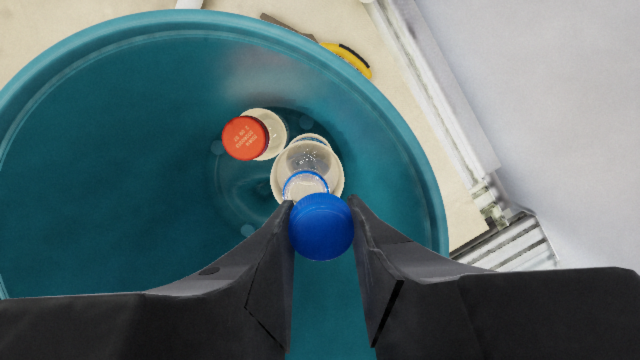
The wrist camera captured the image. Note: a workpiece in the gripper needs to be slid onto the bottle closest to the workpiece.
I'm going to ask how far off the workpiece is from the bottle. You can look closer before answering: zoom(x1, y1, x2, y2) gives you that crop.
zoom(270, 150, 390, 270)
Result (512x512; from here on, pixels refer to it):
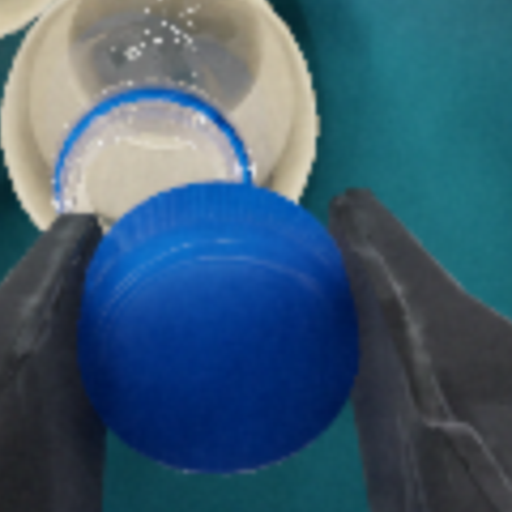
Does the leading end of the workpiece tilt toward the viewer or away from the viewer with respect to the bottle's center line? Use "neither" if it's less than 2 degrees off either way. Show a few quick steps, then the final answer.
If it were straight, the workpiece would be seen about 20° from end-on
It's seen about 28° from end-on
Its rear end leans 28 - 20 = 8° away from the viewer, so its leading end points toward the viewer
Final answer: Toward
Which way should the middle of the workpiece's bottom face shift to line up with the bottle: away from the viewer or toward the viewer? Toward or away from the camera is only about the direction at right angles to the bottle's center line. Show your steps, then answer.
Leading end at (216, 303), bottle at (150, 208)
Gap along the axis ≈ 35.8 mm
Pushed straight on, it lands at (210, 217)
Its miss has a component of 8.3 px away from the viewer
Scale that way ≈ 6.72 px/mm
Offset = 8.3 / 6.72 = 1.2 mm
Final answer: Toward
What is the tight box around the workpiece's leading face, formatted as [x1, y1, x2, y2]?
[83, 179, 350, 417]
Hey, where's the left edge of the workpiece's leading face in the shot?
(83, 302)
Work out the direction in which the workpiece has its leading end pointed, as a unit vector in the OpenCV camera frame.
[-0.02, -0.34, 0.94]
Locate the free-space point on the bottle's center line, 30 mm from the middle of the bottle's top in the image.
(143, 276)
